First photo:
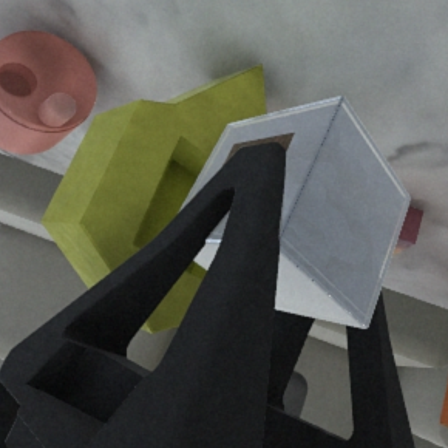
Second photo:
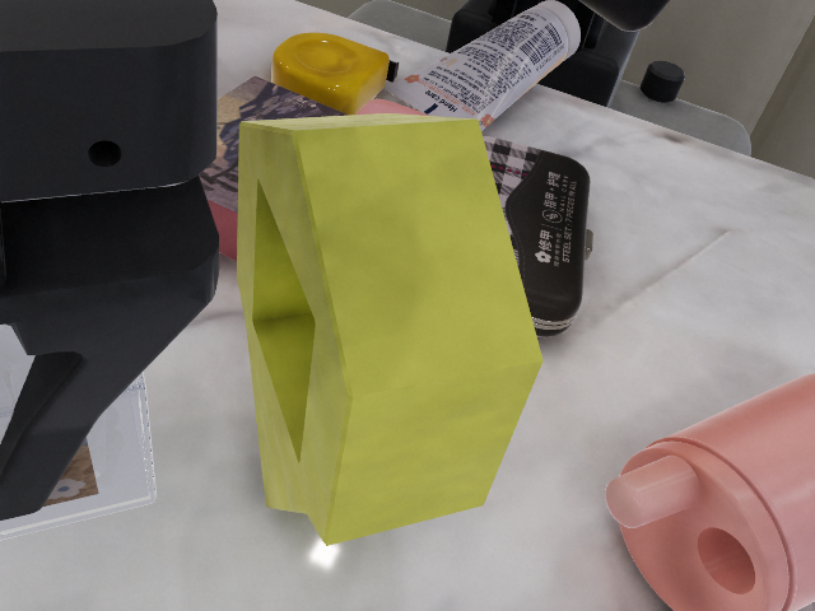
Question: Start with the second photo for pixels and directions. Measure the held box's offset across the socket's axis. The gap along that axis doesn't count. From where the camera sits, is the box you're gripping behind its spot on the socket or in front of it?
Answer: In front
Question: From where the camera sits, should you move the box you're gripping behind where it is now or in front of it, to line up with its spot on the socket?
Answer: Behind
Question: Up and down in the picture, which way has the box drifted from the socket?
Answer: Down
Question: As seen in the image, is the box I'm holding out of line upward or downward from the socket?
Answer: downward
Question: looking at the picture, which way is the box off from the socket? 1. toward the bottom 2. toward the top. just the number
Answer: 1
